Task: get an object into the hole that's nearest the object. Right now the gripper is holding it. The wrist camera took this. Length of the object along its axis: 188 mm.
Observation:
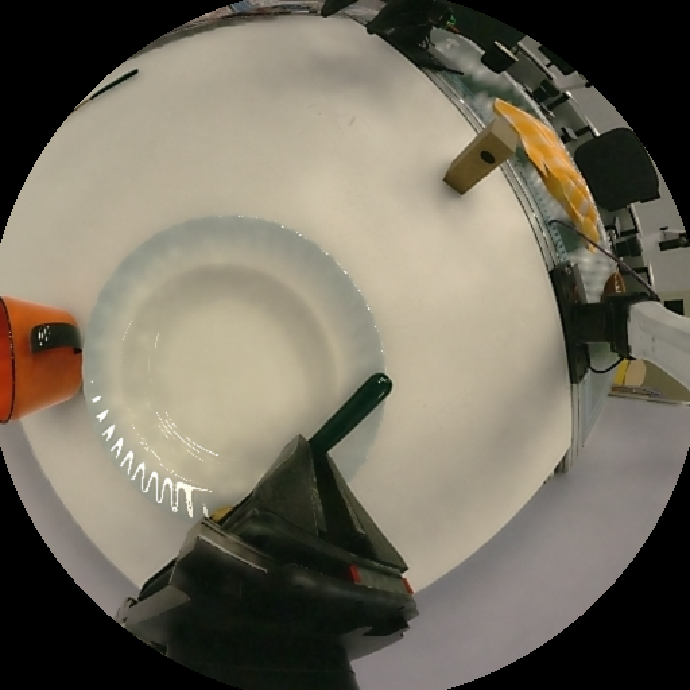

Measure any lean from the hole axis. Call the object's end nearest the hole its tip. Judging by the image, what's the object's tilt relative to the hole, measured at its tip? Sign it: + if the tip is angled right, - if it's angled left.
15°

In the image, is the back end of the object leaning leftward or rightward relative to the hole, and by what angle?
Leftward, 15°

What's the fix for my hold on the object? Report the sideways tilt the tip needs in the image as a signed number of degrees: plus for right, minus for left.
-15°
